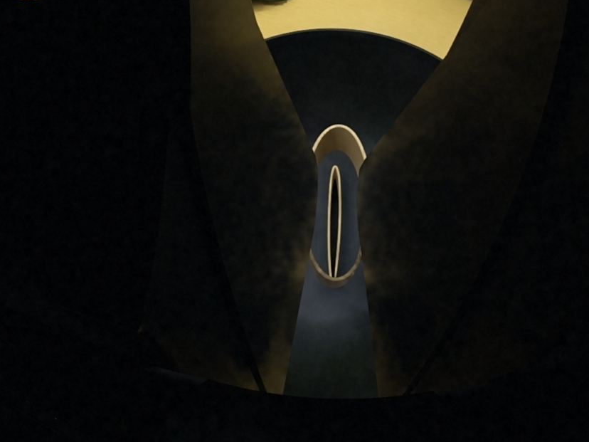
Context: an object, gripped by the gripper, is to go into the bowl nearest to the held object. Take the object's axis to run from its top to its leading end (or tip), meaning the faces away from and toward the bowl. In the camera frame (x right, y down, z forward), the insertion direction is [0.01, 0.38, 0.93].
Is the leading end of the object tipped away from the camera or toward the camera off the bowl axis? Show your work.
Leading end at (335, 212)
10 mm back along its center line: (336, 201)
If it were straight, that would be at (336, 205)
The difference has a component of 3.1 px away from the camera
At about 3.03 px/mm, that's 3.1 / 3.03 = 1.0 mm
Its top leans asin(1.0 / 10) = 6° that way, so its leading end points toward the camera
=> toward
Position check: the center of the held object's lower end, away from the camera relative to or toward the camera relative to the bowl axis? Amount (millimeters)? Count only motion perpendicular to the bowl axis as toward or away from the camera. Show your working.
Leading end at (335, 212), bowl at (337, 196)
Gap along the axis ≈ 3.1 mm
Pushed straight in, it lands at (335, 215)
Its miss has a component of 18.7 px toward the camera
Scale that way ≈ 2.69 px/mm
Offset = 18.7 / 2.69 = 7.0 mm
=> toward, 7.0 mm
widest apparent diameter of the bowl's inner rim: 409 px
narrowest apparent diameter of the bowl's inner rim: 394 px
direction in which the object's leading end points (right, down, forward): [0.00, 0.47, 0.88]
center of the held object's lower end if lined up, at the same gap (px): (338, 194)
